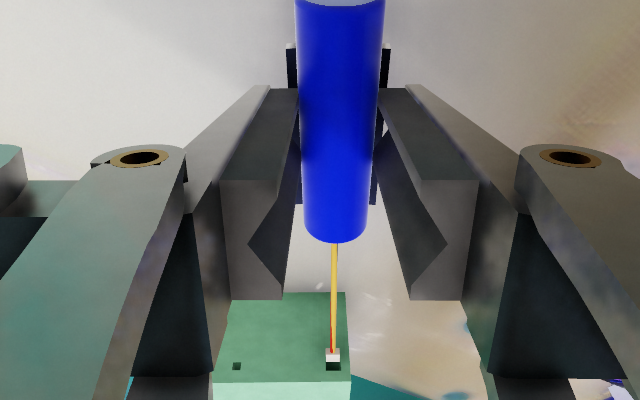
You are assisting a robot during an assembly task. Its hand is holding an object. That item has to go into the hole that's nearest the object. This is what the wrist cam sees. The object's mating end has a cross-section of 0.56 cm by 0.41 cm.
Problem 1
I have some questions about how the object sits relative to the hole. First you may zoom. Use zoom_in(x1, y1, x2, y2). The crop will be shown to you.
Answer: zoom_in(280, 300, 380, 400)
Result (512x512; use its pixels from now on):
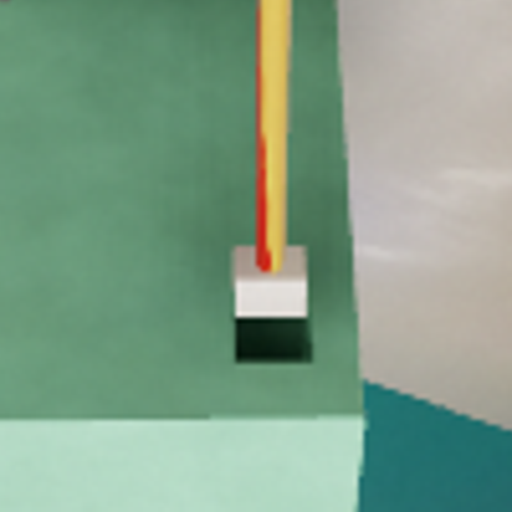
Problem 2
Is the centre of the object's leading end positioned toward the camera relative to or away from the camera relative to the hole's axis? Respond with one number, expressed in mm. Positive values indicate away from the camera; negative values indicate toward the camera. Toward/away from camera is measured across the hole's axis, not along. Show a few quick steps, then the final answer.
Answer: Leading end at (269, 298), hole at (273, 333)
Gap along the axis ≈ 1.5 mm
Pushed straight in, it lands at (268, 308)
Its miss has a component of 25.5 px away from the camera
Scale that way ≈ 11.46 px/mm
Offset = 25.5 / 11.46 = 2.2 mm
Answer: 2.2
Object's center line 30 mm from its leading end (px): (273, 86)
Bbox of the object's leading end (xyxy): [234, 278, 304, 319]
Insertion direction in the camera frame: [-0.01, 0.74, 0.67]
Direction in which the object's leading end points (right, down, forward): [0.01, 0.75, 0.66]
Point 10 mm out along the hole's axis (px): (276, 270)
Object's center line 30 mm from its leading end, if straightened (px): (279, 91)
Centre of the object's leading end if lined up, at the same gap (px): (273, 324)
